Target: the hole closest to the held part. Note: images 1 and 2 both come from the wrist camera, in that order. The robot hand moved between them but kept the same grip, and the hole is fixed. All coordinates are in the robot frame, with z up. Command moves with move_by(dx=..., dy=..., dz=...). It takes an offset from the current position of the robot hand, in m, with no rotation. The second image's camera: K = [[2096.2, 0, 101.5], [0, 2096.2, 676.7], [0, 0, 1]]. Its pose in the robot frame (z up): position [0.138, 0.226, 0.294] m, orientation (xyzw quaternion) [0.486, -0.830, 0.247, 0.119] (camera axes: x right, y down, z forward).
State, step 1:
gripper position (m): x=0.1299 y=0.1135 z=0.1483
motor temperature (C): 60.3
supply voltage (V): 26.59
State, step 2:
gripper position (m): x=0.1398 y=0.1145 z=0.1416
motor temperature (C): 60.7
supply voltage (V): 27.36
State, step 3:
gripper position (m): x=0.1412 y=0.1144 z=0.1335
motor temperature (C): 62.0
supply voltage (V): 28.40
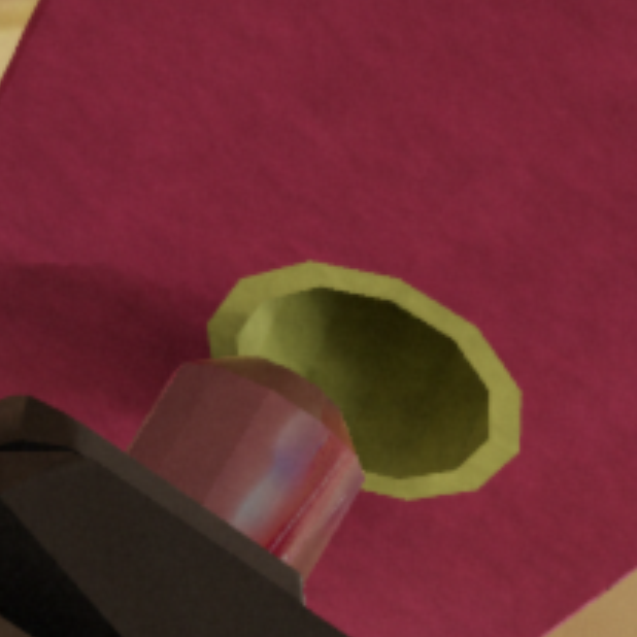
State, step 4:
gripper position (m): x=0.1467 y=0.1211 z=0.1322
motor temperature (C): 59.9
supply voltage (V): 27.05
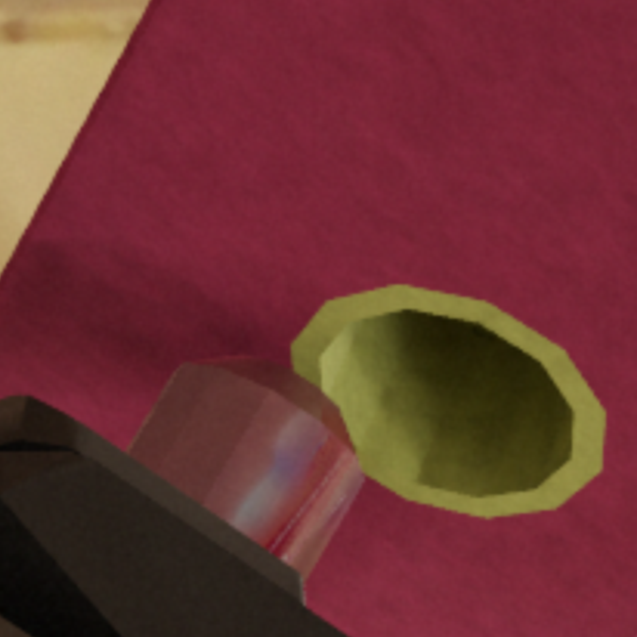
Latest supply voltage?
27.05 V

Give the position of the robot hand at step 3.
x=0.1412 y=0.1144 z=0.1335

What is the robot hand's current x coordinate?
0.1467
